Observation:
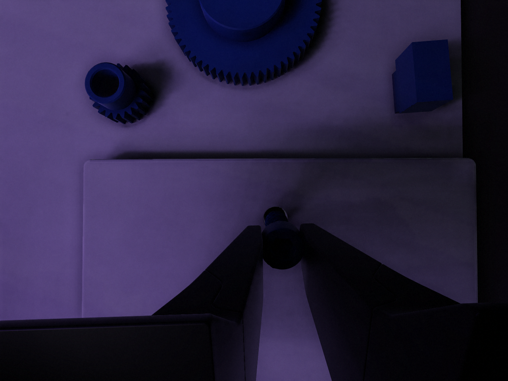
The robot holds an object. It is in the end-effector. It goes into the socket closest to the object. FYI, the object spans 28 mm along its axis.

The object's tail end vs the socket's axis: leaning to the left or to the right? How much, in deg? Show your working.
Leading end at (276, 220)
20 mm back along its center line: (280, 238)
If it were straight, that would be at (277, 224)
The difference has a component of 2.8 px to the right
At about 3.24 px/mm, that's 2.8 / 3.24 = 0.9 mm
Its tail end leans asin(0.9 / 20) = 3° that way, so its leading end points to the left
So: Right, 3°
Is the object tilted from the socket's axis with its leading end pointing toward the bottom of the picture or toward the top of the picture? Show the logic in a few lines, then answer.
Leading end at (276, 220)
20 mm back along its center line: (280, 238)
If it were straight, that would be at (277, 224)
The difference has a component of 14.0 px toward the bottom of the picture
At about 3.24 px/mm, that's 14.0 / 3.24 = 4.3 mm
Its tail end leans asin(4.3 / 20) = 12° that way, so its leading end points toward the top of the picture
So: Up
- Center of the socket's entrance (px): (275, 218)
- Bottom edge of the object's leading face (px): (275, 231)
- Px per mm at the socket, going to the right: 2.6
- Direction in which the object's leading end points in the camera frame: [-0.01, -0.19, 0.98]
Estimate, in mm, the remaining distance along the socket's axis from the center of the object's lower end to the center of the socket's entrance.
Can't tell exactly when looking along the axis: roughly 0 to 12 mm. A look from the side would settle it.
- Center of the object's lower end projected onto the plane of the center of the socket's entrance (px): (275, 220)
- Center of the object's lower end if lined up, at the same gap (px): (275, 219)
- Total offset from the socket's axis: 0.6 mm
